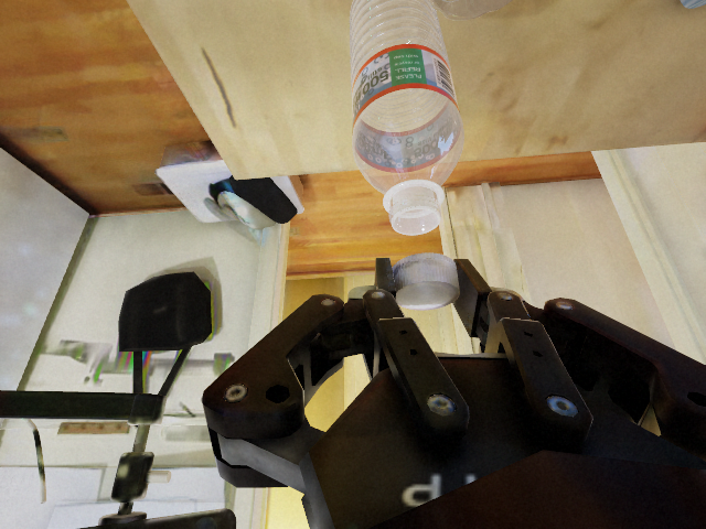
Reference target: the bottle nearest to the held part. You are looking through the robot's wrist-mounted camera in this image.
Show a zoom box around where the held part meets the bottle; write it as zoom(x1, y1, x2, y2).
zoom(320, 210, 470, 360)
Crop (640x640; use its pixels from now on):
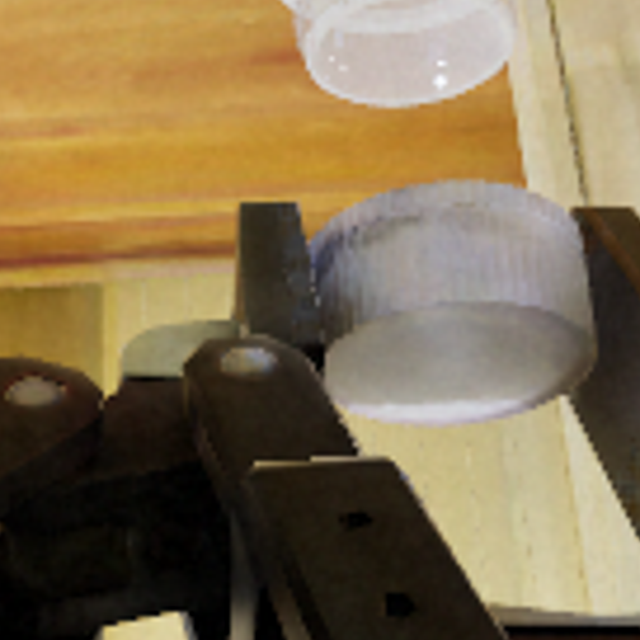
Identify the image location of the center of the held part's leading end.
[440, 253]
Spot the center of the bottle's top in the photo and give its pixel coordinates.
[409, 51]
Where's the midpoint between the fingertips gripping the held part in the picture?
[426, 280]
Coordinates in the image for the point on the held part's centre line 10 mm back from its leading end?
[449, 332]
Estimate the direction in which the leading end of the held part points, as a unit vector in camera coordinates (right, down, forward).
[0.01, -0.84, 0.54]
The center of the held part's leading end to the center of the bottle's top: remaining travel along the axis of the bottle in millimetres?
26.9 mm
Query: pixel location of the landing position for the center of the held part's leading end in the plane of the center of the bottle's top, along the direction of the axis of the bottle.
[417, 53]
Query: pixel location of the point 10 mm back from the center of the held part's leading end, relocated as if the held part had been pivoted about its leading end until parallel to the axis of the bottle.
[449, 336]
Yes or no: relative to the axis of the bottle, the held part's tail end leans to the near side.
yes
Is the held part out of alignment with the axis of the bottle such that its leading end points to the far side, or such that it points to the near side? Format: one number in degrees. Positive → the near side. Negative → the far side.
-5
